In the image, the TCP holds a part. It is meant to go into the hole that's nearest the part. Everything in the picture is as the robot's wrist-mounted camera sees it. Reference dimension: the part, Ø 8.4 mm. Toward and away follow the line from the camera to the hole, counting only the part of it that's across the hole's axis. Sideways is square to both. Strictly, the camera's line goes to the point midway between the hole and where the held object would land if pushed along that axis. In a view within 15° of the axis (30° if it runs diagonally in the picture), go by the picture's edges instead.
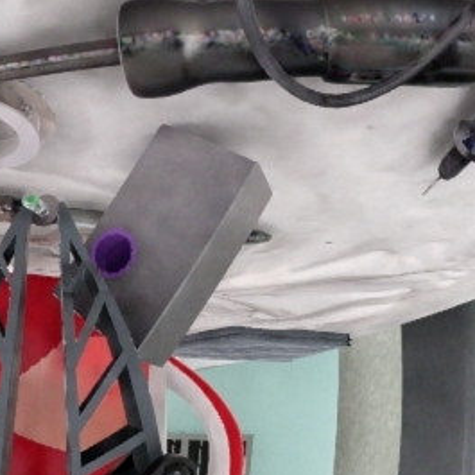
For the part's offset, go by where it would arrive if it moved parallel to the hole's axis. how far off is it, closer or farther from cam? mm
farther, 5 mm
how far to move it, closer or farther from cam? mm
closer, 5 mm
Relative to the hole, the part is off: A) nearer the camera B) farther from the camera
B
